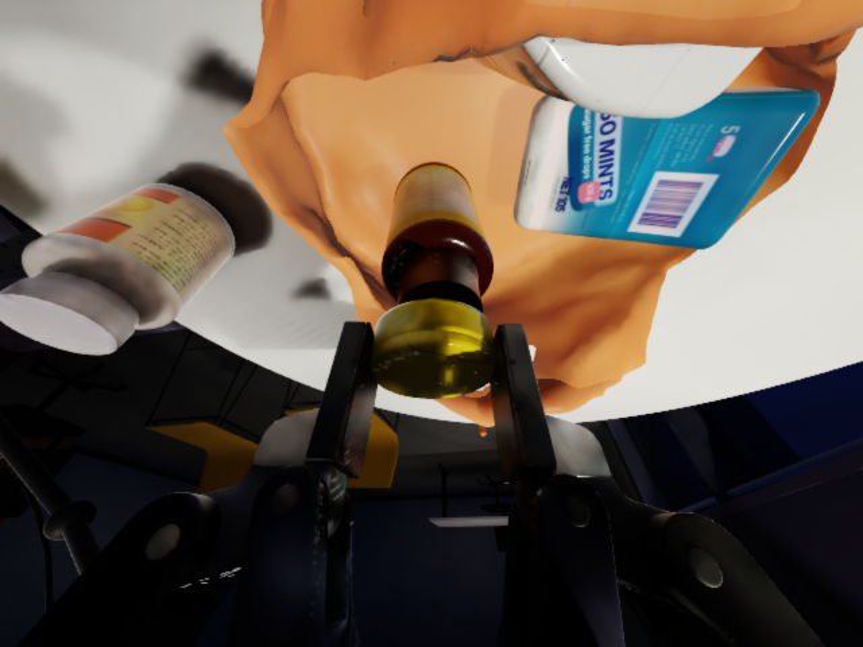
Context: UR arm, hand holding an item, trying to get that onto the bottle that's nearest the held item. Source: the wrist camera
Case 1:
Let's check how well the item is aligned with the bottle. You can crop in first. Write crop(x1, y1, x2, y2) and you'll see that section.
crop(330, 200, 540, 410)
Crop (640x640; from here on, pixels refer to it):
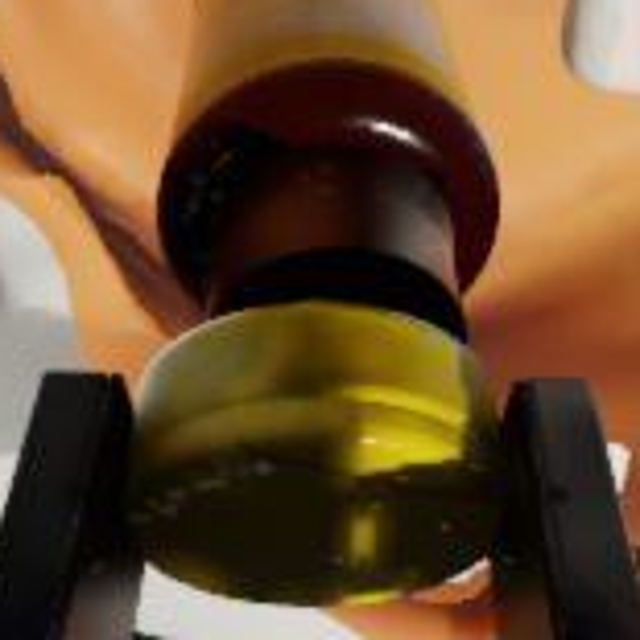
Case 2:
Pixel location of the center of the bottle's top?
(335, 351)
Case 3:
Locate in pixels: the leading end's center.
(314, 419)
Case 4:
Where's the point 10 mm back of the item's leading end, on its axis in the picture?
(315, 497)
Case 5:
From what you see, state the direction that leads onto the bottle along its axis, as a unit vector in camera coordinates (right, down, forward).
[-0.02, -0.73, 0.69]
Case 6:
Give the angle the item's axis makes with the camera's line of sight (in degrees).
56
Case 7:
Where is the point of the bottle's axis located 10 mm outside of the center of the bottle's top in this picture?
(339, 411)
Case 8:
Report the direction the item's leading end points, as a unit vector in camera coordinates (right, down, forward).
[-0.01, -0.80, 0.60]
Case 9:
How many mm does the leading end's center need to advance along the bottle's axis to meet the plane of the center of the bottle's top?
12 mm
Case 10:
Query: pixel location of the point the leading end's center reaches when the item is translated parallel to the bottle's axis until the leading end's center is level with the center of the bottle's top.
(311, 344)
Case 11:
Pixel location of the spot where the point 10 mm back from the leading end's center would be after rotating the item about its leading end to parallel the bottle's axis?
(316, 491)
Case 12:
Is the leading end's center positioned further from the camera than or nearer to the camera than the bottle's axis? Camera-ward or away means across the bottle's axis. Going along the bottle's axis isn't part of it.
Nearer
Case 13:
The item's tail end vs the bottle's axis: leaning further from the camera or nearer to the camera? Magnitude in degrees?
7° further
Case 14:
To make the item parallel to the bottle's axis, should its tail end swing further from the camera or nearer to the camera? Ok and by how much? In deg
7° nearer
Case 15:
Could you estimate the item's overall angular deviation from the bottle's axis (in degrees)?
7
